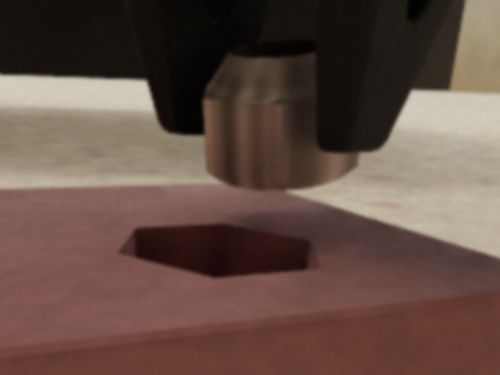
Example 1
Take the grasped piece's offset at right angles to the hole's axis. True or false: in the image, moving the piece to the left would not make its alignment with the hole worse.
True
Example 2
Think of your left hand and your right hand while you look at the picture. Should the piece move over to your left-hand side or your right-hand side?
It should move over to the left-hand side.
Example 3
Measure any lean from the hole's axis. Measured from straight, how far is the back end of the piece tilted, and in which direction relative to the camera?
11.1°, toward the camera
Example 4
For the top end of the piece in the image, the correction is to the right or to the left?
right
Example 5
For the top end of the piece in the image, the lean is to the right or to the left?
left
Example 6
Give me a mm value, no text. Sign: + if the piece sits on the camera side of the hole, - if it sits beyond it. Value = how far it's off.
-13.2
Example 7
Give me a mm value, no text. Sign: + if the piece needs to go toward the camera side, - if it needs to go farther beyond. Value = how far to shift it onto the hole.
13.2
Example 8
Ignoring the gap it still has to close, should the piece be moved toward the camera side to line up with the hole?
Yes
